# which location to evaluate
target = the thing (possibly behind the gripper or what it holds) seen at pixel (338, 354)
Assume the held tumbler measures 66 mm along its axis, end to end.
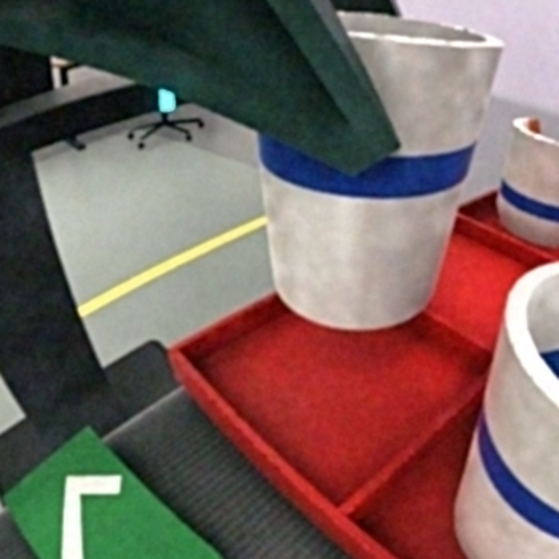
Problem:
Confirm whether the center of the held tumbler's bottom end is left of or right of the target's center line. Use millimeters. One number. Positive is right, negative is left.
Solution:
4.0
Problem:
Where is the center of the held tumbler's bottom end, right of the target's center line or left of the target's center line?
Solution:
Right
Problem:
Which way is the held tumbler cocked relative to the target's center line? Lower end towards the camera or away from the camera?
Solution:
Away
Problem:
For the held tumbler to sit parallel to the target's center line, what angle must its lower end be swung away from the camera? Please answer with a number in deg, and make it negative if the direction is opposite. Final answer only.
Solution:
-3
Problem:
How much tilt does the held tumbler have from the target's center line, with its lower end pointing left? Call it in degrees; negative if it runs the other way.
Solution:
1
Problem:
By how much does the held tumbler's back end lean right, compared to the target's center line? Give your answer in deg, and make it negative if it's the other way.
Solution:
1
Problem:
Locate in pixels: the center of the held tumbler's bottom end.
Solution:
(354, 274)
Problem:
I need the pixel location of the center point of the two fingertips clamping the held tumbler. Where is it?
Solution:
(393, 123)
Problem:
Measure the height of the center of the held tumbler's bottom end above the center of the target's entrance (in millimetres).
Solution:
30.2 mm
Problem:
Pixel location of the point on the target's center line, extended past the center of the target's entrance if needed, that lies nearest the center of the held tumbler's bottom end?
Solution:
(340, 274)
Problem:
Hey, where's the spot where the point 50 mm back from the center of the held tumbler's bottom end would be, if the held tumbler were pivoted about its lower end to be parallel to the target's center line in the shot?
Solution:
(367, 90)
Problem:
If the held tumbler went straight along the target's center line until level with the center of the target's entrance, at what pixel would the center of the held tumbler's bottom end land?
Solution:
(351, 354)
